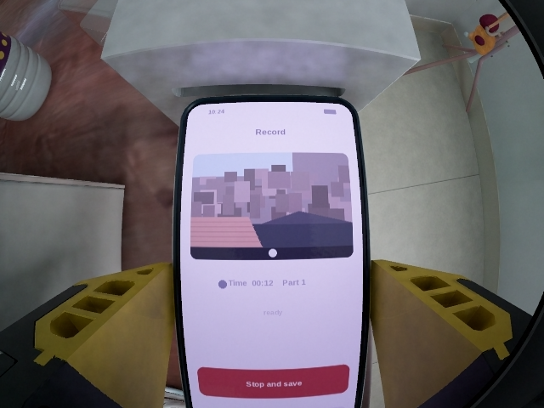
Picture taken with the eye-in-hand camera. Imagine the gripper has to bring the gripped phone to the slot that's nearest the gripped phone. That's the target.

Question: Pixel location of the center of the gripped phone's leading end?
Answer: x=270, y=97

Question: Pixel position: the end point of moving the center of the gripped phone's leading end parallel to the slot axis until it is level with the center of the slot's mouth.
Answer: x=270, y=88

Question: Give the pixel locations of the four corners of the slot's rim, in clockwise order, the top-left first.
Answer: x=169, y=88, x=347, y=88, x=340, y=97, x=176, y=97

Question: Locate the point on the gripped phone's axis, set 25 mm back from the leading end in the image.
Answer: x=270, y=151

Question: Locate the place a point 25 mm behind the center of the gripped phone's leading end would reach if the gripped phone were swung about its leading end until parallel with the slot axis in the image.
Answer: x=270, y=153

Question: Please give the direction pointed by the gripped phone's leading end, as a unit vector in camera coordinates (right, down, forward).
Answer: [-0.01, -0.99, 0.15]

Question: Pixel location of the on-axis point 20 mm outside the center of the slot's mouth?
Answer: x=257, y=132

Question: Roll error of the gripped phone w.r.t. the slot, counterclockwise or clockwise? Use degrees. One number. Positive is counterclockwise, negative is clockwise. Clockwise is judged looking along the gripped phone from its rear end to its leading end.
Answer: 2

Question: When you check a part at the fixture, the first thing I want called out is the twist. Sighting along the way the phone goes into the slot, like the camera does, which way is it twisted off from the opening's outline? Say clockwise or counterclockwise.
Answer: counterclockwise

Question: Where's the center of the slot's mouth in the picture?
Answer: x=258, y=89

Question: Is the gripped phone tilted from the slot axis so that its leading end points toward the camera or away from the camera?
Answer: away

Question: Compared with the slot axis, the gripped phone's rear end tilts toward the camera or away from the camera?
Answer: toward

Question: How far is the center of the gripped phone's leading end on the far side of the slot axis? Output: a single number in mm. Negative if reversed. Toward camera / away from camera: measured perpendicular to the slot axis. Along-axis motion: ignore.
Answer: -0.4

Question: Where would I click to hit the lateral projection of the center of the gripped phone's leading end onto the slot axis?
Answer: x=258, y=98

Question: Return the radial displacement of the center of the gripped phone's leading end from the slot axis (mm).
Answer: 5.3
